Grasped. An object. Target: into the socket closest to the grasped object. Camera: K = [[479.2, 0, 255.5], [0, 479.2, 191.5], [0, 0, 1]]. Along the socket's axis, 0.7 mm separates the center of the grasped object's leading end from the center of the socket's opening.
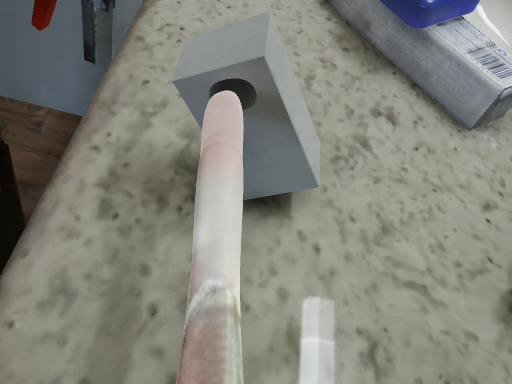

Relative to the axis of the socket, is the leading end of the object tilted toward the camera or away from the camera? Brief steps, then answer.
Leading end at [224, 96]
50 mm back along its center line: [217, 219]
If it were straight, that would be at [196, 226]
The difference has a component of 9.6 px toward the camera
At about 2.44 px/mm, that's 9.6 / 2.44 = 3.9 mm
Its rear end leans asin(3.9 / 50) = 4° that way, so its leading end points away from the camera
So: away

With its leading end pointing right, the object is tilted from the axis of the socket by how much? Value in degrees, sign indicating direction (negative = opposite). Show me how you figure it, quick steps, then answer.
Leading end at [224, 96]
50 mm back along its center line: [217, 219]
If it were straight, that would be at [196, 226]
The difference has a component of 19.0 px right
At about 4.17 px/mm, that's 19.0 / 4.17 = 4.6 mm
Its rear end leans asin(4.6 / 50) = 5° that way, so its leading end points left
So: -5
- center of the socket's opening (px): [232, 95]
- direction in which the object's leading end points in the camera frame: [-0.01, -0.72, 0.69]
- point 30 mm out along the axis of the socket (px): [219, 165]
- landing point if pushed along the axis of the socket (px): [224, 95]
